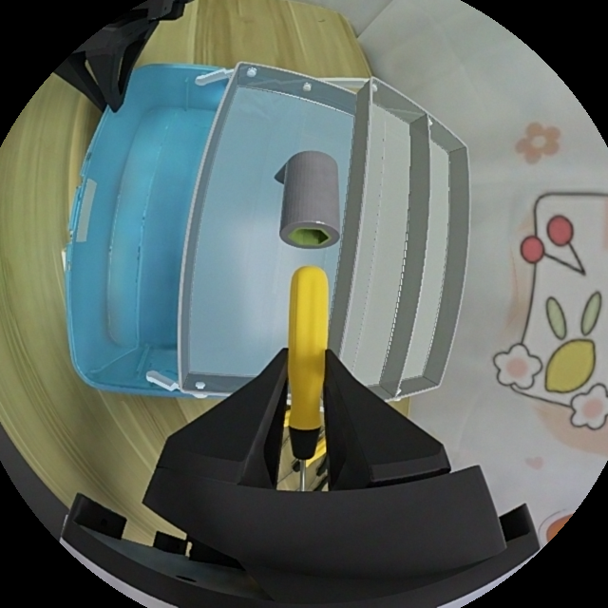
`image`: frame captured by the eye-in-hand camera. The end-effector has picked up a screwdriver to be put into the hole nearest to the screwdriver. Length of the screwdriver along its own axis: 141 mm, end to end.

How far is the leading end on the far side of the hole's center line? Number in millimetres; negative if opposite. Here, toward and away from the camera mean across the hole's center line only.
-1.7

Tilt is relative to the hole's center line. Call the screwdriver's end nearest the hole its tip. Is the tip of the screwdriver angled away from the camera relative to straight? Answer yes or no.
no

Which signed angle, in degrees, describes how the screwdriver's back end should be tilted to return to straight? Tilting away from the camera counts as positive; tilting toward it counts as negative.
-2°
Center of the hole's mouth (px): (309, 237)
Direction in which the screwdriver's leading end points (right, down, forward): [0.03, -0.99, 0.15]
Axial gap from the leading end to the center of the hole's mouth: 17.7 mm
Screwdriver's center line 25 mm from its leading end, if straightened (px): (307, 318)
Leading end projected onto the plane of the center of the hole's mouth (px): (310, 235)
